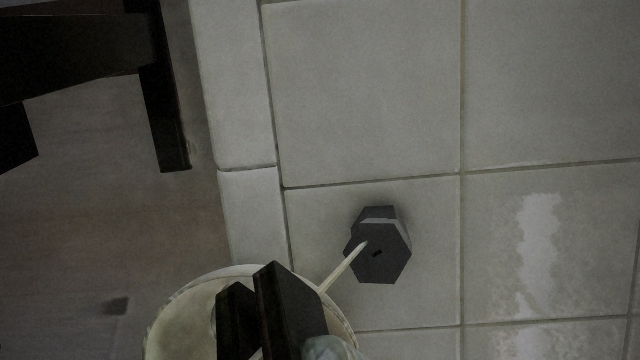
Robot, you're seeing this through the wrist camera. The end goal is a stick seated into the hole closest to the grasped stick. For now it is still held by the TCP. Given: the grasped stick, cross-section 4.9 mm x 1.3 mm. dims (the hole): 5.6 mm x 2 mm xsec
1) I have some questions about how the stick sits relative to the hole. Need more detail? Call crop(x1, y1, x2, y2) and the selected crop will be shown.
crop(310, 190, 410, 290)
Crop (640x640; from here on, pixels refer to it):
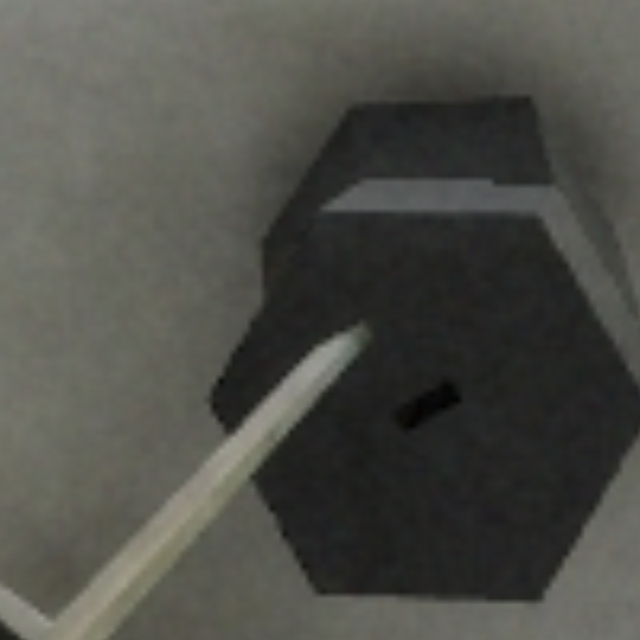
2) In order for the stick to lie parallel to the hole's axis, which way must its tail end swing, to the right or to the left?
Right
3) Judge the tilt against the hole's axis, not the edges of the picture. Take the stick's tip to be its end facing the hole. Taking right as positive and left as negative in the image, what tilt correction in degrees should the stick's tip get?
-3.6°
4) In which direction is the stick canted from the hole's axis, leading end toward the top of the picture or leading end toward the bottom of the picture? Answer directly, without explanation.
Up
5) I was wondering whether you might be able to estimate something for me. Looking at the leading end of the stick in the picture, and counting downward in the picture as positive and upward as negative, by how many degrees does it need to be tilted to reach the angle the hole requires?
+3.8°
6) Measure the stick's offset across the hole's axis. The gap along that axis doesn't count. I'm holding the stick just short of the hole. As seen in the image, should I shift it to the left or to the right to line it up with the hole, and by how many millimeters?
To the right, 6.3 mm
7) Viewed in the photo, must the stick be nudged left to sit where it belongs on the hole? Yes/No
No
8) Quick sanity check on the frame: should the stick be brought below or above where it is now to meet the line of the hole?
Below
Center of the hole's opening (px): (426, 406)
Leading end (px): (343, 343)
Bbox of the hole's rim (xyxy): [390, 378, 463, 433]
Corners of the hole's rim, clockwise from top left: (390, 412), (450, 378), (463, 400), (403, 433)
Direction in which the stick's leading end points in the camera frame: [0.25, -0.05, 0.97]
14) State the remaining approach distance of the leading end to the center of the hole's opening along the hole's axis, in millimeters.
Can't tell exactly from nearly end-on: about 0 to 26 mm. A look from the side would help.
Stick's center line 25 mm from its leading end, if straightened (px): (309, 381)
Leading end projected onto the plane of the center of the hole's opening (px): (349, 336)
